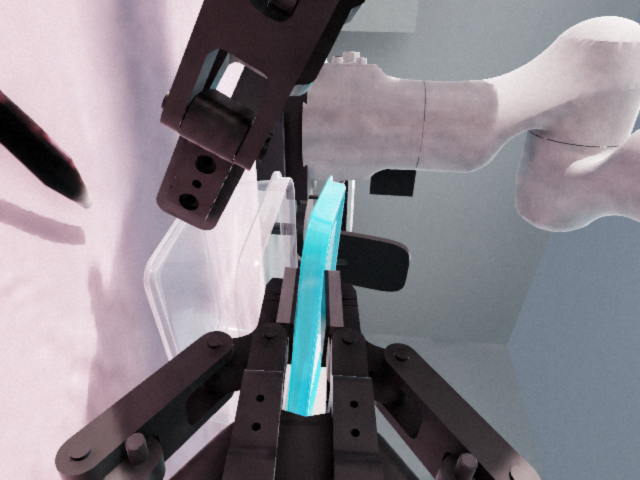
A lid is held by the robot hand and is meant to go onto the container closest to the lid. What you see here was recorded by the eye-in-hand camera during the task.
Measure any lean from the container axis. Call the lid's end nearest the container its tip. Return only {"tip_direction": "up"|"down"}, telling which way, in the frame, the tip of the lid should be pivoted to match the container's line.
{"tip_direction": "down"}
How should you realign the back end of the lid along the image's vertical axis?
Tilt it up
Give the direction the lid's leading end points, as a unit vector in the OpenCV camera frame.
[-0.99, -0.14, 0.09]
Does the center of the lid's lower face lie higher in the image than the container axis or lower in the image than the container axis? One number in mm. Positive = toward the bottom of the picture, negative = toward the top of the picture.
-0.7
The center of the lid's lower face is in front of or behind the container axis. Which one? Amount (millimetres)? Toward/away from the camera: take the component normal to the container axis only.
Unclear from this view: probably between 3.0 mm in front and 12.0 mm behind. A closer look or another angle would help.
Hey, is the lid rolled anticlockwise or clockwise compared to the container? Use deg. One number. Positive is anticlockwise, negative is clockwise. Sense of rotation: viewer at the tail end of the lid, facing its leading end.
-16
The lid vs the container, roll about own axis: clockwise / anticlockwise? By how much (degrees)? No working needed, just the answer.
Clockwise, 16°
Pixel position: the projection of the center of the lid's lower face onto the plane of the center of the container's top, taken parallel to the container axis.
x=286, y=308
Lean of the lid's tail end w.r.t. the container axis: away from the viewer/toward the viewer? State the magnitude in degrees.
Away, 1°
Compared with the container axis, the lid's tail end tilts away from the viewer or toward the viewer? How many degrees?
Away, 1°
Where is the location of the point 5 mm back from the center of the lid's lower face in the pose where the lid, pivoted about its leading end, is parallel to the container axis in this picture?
x=316, y=310
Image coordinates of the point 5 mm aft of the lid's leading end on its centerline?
x=316, y=311
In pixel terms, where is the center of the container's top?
x=283, y=308
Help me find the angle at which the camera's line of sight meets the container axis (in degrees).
81°
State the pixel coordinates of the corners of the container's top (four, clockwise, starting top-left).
x=293, y=164, x=299, y=323, x=274, y=452, x=252, y=281
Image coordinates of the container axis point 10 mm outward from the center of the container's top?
x=300, y=310
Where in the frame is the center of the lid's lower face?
x=308, y=309
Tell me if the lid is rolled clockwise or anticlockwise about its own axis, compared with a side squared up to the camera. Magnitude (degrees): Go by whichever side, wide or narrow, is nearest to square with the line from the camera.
Anticlockwise, 31°
